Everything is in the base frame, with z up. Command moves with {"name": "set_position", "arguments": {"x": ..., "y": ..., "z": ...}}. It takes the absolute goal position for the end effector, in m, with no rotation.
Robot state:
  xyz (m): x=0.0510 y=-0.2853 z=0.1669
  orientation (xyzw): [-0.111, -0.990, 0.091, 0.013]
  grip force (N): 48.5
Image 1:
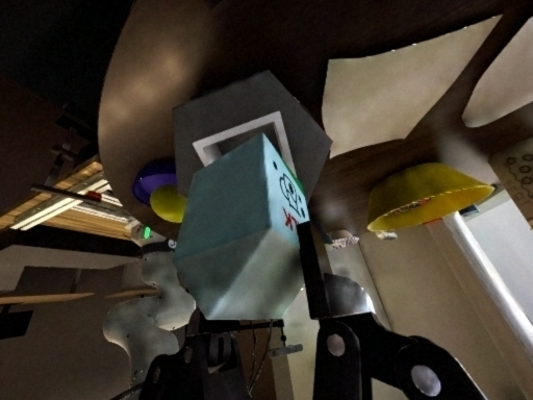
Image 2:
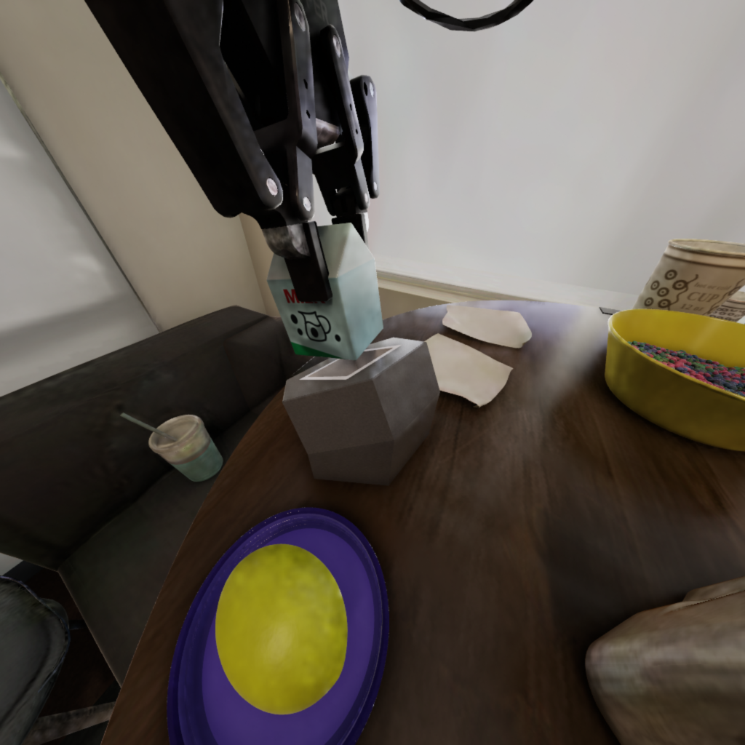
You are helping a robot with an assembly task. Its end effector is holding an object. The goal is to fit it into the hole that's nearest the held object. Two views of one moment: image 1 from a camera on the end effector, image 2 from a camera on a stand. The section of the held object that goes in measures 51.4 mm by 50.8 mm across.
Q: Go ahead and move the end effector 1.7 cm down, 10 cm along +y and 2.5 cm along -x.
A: {"name": "set_position", "arguments": {"x": 0.0260, "y": -0.1853, "z": 0.1499}}
